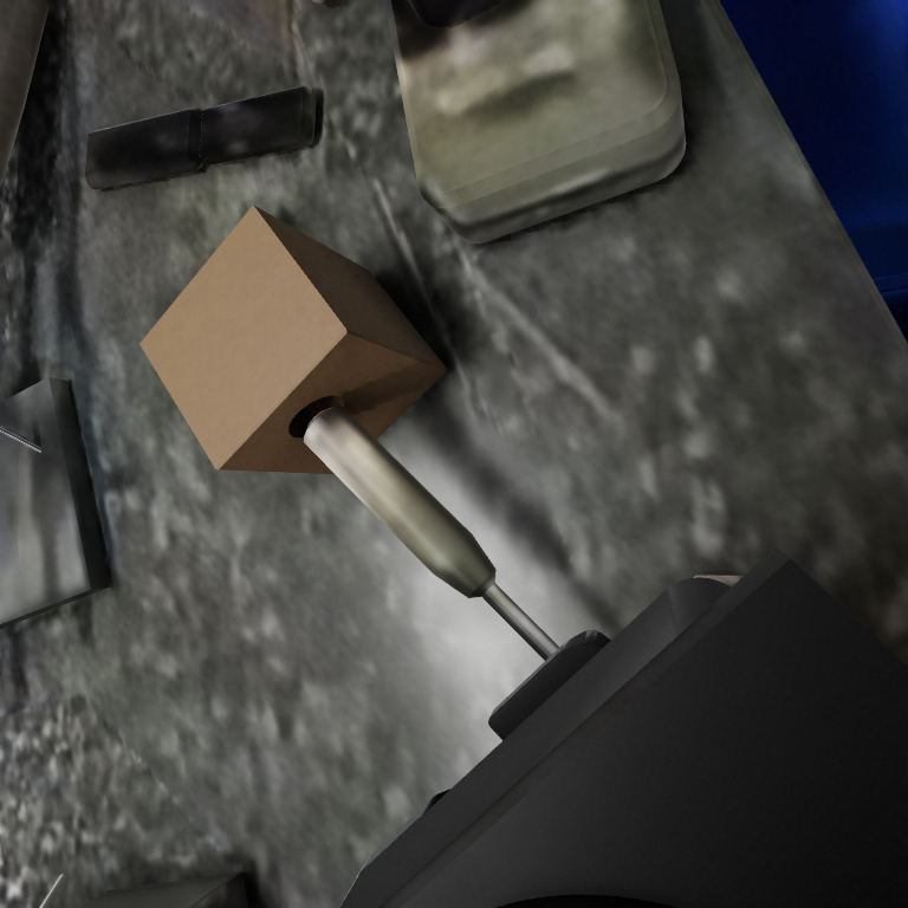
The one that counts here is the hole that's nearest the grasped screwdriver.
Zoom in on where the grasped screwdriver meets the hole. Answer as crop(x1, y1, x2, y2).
crop(200, 390, 450, 640)
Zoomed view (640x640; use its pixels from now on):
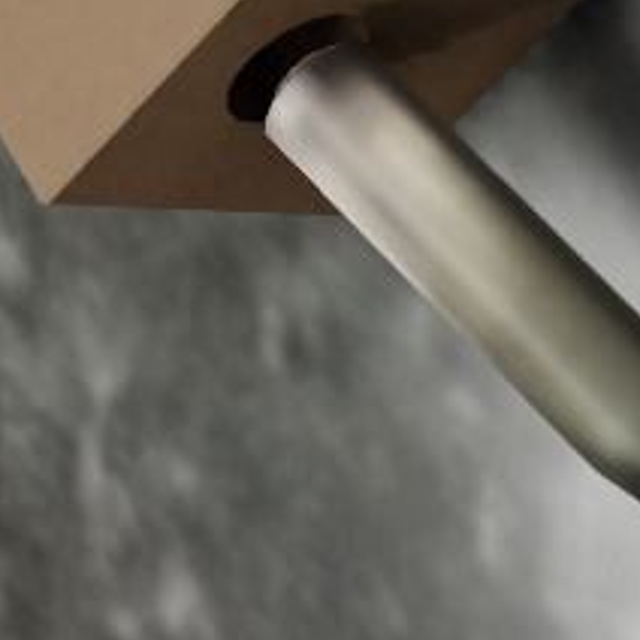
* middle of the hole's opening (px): (298, 69)
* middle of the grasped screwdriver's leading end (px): (304, 77)
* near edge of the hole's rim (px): (276, 36)
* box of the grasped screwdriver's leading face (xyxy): [258, 32, 350, 121]
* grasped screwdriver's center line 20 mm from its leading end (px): (435, 209)
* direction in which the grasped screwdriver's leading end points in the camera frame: [-0.71, -0.68, 0.21]
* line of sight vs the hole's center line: 63°
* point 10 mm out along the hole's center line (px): (348, 142)
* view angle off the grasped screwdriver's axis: 68°
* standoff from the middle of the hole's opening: 1.2 mm
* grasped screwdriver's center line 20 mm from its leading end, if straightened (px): (406, 226)
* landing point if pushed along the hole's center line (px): (298, 69)

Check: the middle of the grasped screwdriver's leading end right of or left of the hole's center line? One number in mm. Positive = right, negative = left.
0.0

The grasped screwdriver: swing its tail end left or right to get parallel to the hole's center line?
left

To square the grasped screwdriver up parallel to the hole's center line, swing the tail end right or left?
left

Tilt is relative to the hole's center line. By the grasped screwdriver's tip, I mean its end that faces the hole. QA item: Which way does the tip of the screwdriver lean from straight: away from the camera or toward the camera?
The tip leans 4° toward the camera.
